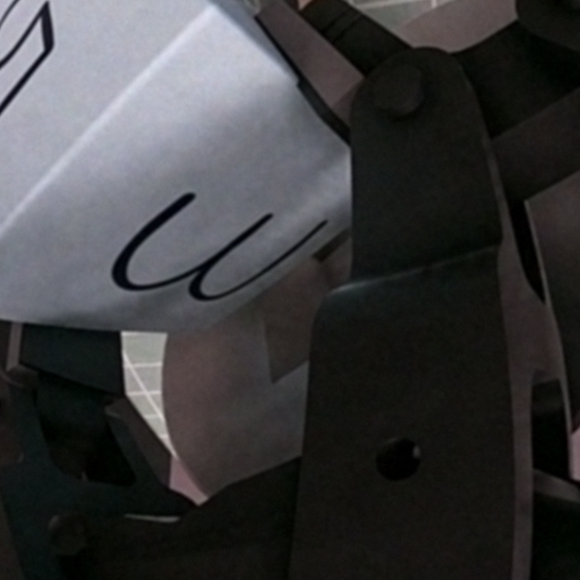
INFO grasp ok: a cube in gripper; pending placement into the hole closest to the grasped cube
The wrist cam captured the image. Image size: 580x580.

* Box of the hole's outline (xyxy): [251, 75, 521, 384]
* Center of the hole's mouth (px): (347,204)
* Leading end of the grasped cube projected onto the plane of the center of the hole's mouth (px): (298,212)

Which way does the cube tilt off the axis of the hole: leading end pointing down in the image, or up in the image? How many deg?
6° up

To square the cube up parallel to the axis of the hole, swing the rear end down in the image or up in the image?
Up

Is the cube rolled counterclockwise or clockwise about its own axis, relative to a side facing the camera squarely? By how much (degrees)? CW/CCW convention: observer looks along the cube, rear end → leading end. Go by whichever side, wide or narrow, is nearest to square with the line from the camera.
27° clockwise
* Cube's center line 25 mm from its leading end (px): (172,131)
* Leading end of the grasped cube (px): (233,162)

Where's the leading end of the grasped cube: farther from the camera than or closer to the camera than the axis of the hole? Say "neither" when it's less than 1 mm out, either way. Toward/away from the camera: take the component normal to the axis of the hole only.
Farther

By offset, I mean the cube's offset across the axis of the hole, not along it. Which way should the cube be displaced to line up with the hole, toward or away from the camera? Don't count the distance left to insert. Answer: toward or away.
toward

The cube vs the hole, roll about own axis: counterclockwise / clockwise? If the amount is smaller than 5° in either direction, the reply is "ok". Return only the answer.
ok
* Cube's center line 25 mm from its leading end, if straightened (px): (162,104)

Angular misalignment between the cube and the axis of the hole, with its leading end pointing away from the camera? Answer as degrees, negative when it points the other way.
34

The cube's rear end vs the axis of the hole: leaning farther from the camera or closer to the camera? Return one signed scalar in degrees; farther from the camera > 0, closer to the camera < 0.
-34
